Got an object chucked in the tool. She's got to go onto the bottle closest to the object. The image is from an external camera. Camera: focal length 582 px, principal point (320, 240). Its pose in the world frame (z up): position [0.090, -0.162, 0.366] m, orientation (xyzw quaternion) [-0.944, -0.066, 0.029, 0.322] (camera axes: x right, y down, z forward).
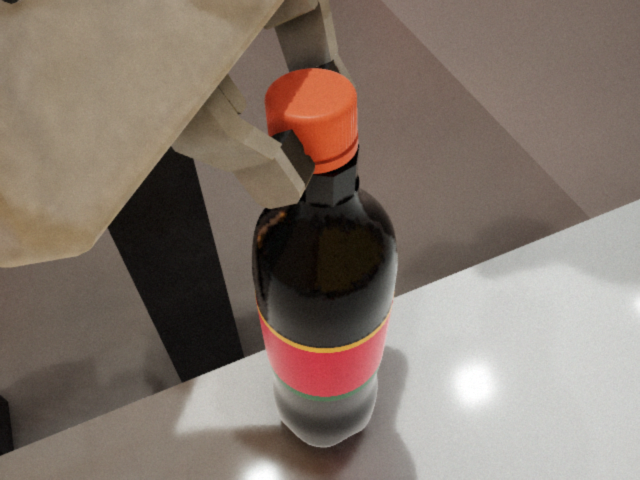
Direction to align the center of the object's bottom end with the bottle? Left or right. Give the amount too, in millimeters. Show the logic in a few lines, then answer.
Leading end at (313, 144), bottle at (323, 151)
Gap along the axis ≈ 1.8 mm
Pushed straight on, it lands at (313, 148)
Its miss has a component of 10.1 px left
Scale that way ≈ 2.9 px/mm
Offset = 10.1 / 2.9 = 3.5 mm
Answer: 3.5 mm right
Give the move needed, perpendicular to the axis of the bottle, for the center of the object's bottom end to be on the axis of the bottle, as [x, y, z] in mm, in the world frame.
[3.7, -1.0, 0.0]
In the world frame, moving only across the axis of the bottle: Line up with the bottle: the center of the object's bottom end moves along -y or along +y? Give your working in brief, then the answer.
Move right ≈ 3.5 mm, along [0.99, 0.16, 0.00]
Move farther from the camera ≈ -1.6 mm, along [-0.16, 0.99, 0.00]
y: 3.5 × 0.16 + -1.6 × 0.99 = -1.0 mm
Answer: -y
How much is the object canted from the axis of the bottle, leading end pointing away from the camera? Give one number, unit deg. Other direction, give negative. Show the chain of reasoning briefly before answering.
Leading end at (313, 144)
20 mm back along its center line: (310, 95)
If it were straight, that would be at (312, 97)
The difference has a component of 2.2 px farther from the camera
At about 2.02 px/mm, that's 2.2 / 2.02 = 1.1 mm
Its rear end leans asin(1.1 / 20) = 3° that way, so its leading end points closer to the camera
Answer: -3
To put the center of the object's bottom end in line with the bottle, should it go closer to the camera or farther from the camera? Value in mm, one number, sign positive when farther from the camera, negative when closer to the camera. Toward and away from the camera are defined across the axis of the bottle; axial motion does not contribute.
-1.6
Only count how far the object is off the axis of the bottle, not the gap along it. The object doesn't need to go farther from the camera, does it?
No, it doesn't.
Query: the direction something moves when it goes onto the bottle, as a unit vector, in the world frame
[0.00, 0.00, -1.00]
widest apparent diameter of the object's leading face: 89 px
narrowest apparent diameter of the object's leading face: 58 px
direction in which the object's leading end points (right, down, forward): [0.04, 0.65, 0.76]
